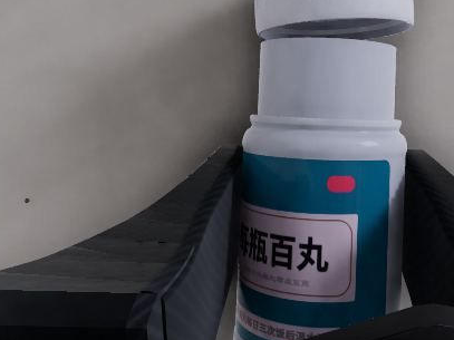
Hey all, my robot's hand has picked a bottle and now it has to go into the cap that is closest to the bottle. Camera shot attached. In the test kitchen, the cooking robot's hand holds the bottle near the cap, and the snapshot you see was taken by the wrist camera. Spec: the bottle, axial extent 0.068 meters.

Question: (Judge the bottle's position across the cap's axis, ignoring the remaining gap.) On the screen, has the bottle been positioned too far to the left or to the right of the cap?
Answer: It has been positioned too far to the left.
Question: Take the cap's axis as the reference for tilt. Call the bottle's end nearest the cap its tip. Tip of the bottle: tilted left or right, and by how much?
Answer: Right by 5°
